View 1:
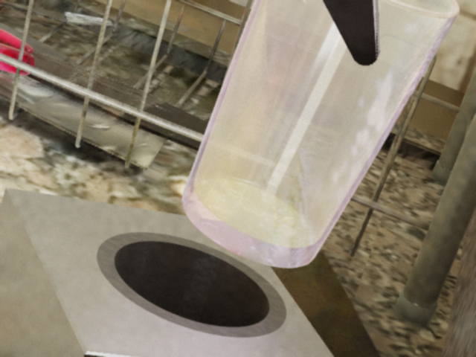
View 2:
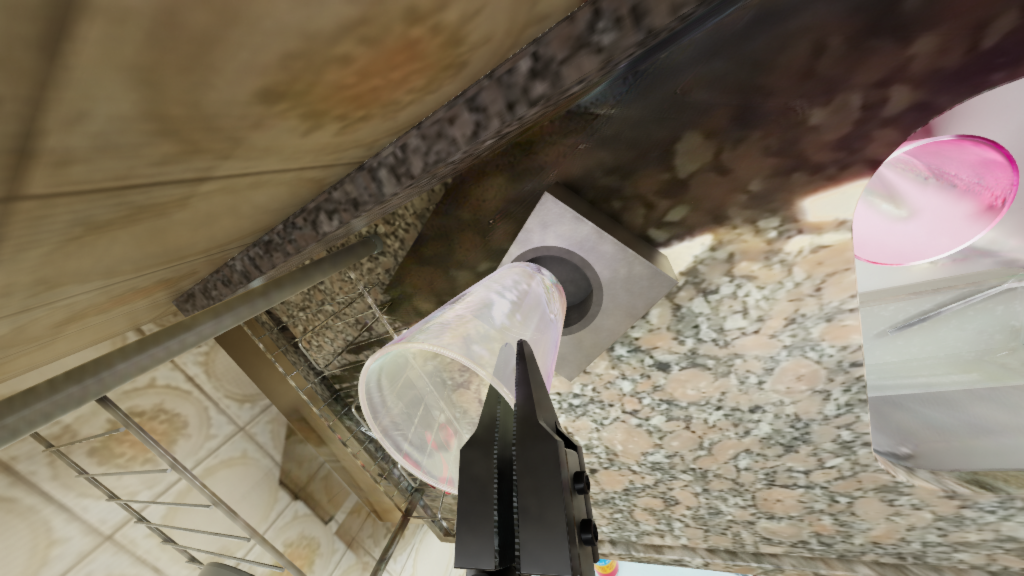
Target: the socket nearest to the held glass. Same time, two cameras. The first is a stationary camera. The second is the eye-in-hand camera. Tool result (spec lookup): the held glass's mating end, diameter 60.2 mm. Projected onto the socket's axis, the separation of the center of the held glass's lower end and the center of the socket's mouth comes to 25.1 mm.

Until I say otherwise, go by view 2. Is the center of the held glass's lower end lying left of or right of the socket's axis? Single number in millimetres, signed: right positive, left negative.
-14
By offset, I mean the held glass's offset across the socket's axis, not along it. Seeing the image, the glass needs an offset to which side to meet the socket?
The right
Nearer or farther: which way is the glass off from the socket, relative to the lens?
Nearer
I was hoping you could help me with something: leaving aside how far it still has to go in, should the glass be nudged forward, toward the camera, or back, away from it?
back
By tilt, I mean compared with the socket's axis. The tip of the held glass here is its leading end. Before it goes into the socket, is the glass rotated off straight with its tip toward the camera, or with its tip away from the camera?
It's rotated with its tip away from the camera.
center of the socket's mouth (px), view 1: [192, 282]
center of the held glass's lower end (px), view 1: [246, 229]
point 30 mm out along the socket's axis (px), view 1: [218, 213]
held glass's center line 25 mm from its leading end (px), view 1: [273, 173]
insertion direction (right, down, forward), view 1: [-0.33, 0.88, 0.35]
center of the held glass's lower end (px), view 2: [525, 300]
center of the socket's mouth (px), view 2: [550, 294]
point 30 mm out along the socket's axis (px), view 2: [542, 315]
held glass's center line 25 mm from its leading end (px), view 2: [514, 317]
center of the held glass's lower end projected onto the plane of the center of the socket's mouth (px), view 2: [534, 284]
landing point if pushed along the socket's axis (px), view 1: [225, 286]
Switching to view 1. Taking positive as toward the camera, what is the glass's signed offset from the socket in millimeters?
-7 mm
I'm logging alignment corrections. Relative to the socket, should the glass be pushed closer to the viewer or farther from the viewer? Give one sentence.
It should be pushed closer to the viewer.
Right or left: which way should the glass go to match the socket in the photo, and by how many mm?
Left, 12 mm
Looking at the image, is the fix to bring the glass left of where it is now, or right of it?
The fix is to bring it left.
